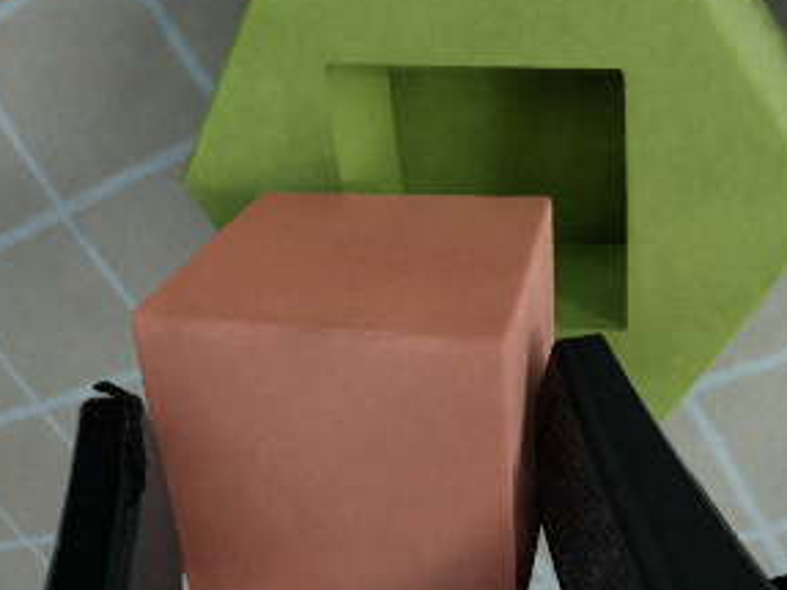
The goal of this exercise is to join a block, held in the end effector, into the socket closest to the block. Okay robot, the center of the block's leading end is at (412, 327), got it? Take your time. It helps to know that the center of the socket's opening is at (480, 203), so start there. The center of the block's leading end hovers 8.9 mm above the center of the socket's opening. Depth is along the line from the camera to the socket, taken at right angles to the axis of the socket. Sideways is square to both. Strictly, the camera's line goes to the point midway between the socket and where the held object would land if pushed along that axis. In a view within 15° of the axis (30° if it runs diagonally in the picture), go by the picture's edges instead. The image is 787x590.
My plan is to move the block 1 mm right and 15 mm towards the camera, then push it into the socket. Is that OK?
Not yet. Tilt the block's tail end 10° away from the camera, pivoting on its leading end. Then make that move, and slide it straight in.
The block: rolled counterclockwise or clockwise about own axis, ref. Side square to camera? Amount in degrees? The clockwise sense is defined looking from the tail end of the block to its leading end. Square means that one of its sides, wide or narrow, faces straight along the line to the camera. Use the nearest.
Counterclockwise, 28°
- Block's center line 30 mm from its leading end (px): (340, 464)
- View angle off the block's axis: 30°
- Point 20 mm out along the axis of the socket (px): (435, 295)
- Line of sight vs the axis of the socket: 32°
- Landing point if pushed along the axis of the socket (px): (432, 287)
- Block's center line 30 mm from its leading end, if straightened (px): (323, 496)
